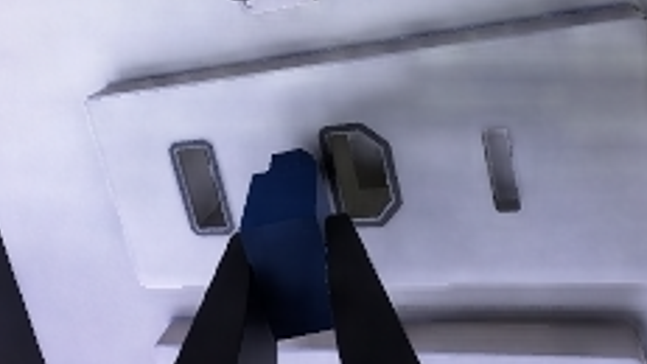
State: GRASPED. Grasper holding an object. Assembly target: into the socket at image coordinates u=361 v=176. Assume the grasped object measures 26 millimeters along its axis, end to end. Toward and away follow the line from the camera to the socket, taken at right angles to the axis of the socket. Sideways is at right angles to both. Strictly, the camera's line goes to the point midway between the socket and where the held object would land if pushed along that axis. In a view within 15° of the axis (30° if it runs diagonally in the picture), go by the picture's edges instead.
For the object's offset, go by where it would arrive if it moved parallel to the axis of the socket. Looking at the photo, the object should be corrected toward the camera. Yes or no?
Yes
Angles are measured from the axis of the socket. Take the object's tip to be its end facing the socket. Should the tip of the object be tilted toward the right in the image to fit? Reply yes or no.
yes
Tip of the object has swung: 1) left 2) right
1
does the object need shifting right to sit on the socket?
yes
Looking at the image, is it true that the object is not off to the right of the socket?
Yes
